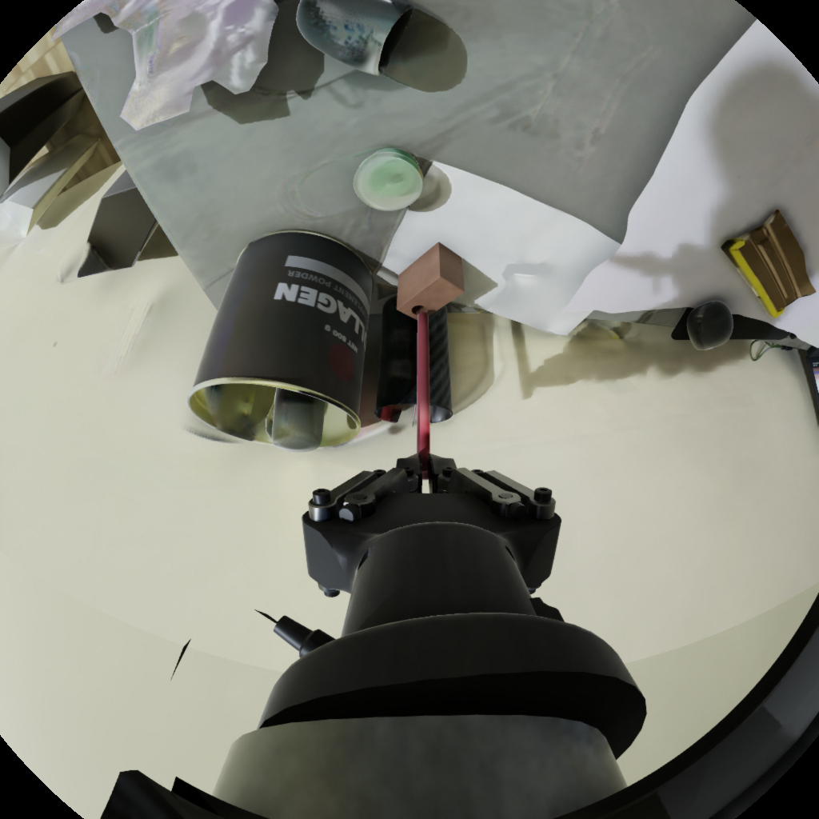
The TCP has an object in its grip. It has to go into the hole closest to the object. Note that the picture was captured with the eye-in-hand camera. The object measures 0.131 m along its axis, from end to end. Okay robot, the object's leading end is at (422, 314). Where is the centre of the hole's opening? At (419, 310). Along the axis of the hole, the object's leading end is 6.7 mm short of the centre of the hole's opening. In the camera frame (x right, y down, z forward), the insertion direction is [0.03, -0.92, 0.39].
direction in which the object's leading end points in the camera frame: [0.01, -0.91, 0.41]
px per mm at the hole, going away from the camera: 0.8
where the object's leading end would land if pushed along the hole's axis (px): (423, 308)
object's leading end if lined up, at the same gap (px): (419, 316)
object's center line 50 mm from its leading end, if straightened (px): (422, 369)
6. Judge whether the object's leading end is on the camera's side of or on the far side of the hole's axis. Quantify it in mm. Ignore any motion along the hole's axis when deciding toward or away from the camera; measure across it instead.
camera's side, 3.1 mm
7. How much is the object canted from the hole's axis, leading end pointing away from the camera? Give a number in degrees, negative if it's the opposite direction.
1
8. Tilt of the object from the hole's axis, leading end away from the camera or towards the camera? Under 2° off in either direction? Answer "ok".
ok
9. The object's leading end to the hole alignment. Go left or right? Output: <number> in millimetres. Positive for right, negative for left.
-2.8
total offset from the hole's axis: 4.2 mm
